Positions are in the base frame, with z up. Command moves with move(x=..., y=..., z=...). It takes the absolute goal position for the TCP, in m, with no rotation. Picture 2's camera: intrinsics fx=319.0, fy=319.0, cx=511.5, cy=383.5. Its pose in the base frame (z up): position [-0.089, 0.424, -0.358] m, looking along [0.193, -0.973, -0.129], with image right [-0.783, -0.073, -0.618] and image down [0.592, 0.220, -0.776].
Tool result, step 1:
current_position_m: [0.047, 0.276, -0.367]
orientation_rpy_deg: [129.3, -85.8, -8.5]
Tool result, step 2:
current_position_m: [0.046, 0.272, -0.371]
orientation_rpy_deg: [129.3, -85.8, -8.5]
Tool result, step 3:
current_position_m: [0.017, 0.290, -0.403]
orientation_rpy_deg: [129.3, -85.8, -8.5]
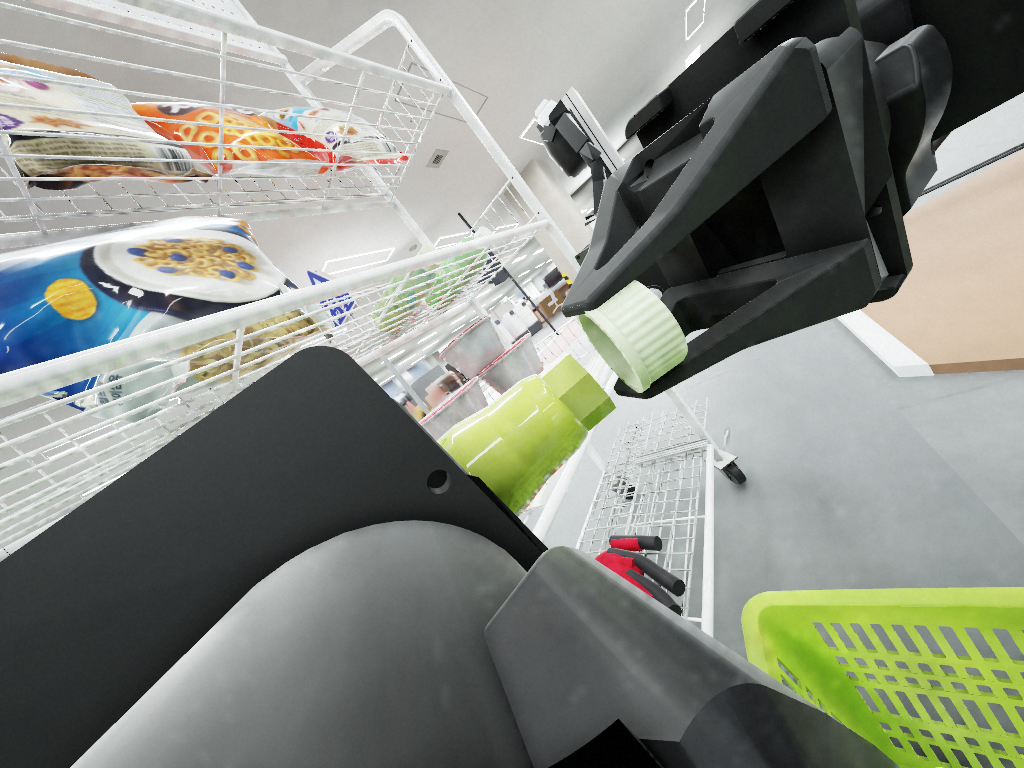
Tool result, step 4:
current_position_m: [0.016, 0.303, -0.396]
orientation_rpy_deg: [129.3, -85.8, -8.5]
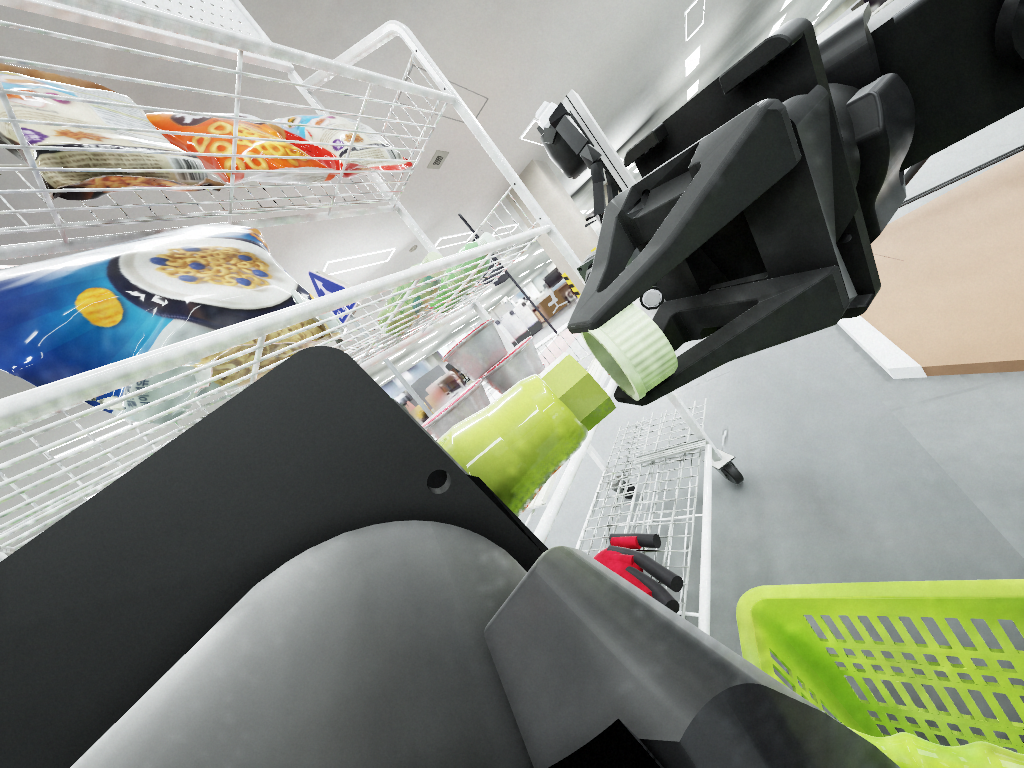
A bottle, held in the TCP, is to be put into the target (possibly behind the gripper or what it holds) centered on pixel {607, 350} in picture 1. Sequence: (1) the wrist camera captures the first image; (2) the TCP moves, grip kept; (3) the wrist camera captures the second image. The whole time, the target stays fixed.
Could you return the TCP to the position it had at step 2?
move(x=0.046, y=0.272, z=-0.371)
